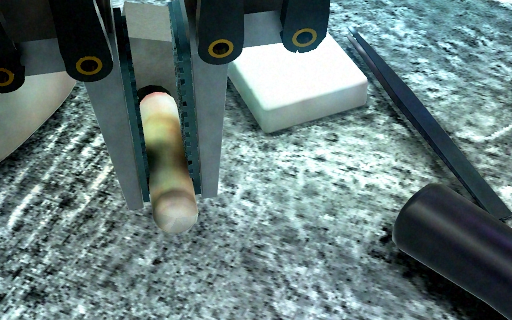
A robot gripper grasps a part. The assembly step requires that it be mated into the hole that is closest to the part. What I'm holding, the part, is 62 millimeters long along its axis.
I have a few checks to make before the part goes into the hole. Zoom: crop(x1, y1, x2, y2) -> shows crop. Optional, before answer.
crop(50, 30, 240, 220)
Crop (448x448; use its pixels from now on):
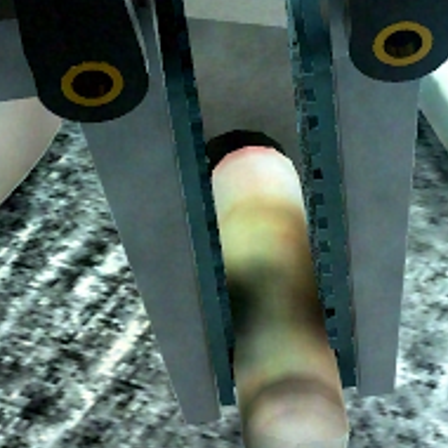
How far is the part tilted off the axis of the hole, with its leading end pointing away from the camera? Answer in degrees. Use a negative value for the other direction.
+7
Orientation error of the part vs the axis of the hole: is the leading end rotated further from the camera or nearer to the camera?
further
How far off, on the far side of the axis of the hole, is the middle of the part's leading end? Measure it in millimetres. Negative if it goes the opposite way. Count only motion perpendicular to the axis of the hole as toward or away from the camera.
-0.8
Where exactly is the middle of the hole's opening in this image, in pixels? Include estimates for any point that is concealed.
[240, 169]
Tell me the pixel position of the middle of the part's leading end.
[253, 180]
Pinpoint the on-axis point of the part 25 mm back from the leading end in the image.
[269, 274]
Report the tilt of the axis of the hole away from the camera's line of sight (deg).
37
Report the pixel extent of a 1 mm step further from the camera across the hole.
5.5
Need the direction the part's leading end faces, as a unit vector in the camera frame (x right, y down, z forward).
[-0.18, -0.56, 0.81]
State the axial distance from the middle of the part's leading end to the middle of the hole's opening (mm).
4.0
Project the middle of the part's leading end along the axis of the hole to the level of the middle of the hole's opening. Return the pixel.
[251, 163]
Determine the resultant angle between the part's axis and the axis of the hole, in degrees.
7
